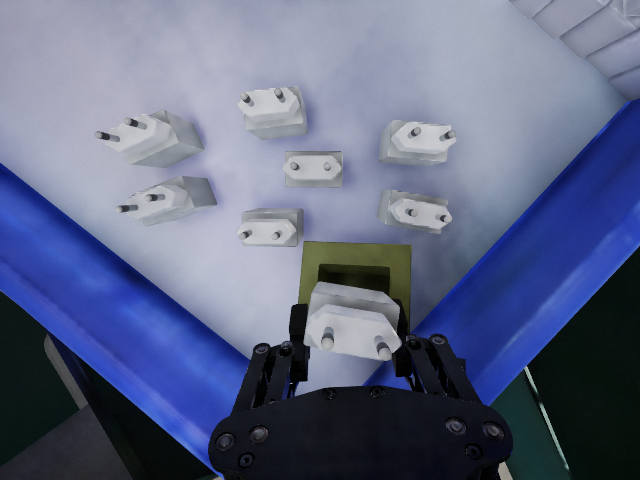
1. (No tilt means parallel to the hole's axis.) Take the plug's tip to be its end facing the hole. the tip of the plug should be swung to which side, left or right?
right
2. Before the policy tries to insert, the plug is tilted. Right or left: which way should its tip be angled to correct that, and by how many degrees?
Right, 7.9 degrees
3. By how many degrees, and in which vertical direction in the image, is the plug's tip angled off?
12.4° up
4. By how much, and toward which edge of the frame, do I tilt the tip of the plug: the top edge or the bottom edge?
12.4° toward the bottom edge
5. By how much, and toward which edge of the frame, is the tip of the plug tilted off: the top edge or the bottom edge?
12.4° toward the top edge
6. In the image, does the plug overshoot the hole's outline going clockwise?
Yes.
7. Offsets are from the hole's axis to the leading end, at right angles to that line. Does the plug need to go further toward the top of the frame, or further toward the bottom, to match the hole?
Further toward the top
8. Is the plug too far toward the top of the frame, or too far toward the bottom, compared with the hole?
Too far toward the bottom
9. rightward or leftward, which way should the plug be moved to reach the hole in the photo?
rightward
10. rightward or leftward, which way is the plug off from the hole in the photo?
leftward
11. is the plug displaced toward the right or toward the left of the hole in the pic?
toward the left
